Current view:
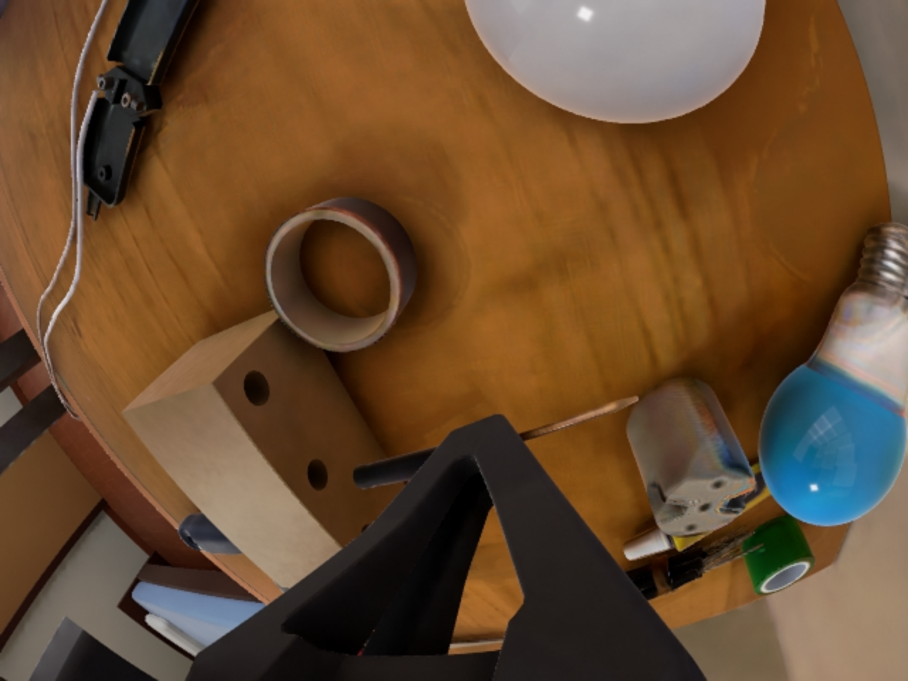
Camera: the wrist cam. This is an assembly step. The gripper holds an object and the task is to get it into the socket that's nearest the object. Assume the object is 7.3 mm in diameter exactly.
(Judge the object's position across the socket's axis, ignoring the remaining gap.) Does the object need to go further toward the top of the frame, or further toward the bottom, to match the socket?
Further toward the top
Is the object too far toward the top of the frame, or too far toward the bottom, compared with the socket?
Too far toward the bottom
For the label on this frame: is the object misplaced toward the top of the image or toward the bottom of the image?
Bottom
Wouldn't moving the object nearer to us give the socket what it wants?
Yes
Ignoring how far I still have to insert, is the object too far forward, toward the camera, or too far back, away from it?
It's too far back.
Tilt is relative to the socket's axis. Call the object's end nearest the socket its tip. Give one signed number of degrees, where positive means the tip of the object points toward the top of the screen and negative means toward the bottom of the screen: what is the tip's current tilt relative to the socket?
-4
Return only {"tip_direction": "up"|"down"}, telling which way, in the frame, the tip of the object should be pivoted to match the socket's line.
{"tip_direction": "up"}
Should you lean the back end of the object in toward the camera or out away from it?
away
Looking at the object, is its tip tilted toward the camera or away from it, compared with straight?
away
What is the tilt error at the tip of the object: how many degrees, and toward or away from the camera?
12° away from the camera
